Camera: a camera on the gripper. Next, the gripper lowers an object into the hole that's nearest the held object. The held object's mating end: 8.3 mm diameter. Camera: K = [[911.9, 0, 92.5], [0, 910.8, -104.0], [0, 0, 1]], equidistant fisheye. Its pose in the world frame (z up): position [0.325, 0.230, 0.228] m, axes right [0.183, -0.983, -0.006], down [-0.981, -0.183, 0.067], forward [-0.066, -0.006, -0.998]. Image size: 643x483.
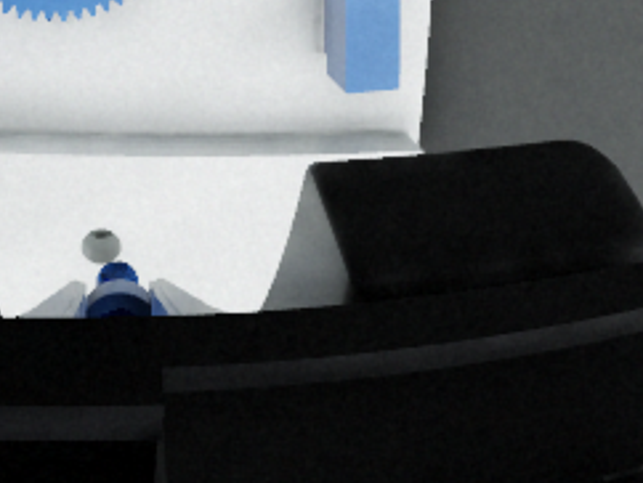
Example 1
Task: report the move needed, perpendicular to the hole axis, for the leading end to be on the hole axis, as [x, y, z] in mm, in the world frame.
[-6.0, 2.0, 0.0]
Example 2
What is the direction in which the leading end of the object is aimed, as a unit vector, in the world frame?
[-0.18, -0.03, -0.98]
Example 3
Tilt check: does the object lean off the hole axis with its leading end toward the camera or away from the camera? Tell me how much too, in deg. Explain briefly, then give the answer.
Leading end at [117, 279]
20 mm back along its center line: [119, 311]
If it were straight, that would be at [119, 330]
The difference has a component of 17.5 px toward the camera
At about 4.68 px/mm, that's 17.5 / 4.68 = 3.7 mm
Its rear end leans asin(3.7 / 20) = 11° that way, so its leading end points away from the camera
Final answer: away, 11 degrees
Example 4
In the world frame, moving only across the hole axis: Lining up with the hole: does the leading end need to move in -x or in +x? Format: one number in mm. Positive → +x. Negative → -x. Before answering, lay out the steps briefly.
Move right ≈ -3.2 mm, along [0.21, -0.98, 0.00]
Move away from the camera ≈ 5.5 mm, along [-0.98, -0.21, 0.00]
x: -3.2 × 0.21 + 5.5 × -0.98 = -6.1 mm
Final answer: -6.1
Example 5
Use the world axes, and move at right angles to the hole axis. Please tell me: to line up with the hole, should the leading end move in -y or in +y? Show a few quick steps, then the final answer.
Move right ≈ -3.2 mm, along [0.21, -0.98, 0.00]
Move away from the camera ≈ 5.5 mm, along [-0.98, -0.21, 0.00]
y: -3.2 × -0.98 + 5.5 × -0.21 = 2.0 mm
Final answer: +y
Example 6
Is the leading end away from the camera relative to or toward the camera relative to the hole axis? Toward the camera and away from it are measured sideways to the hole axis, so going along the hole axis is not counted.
toward
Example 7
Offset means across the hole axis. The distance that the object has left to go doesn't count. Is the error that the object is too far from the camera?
No
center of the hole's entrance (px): [101, 247]
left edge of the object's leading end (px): [95, 279]
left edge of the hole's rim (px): [81, 247]
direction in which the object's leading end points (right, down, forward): [0.01, 0.12, 0.99]
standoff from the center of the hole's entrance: 26.6 mm
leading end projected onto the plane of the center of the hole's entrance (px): [114, 225]
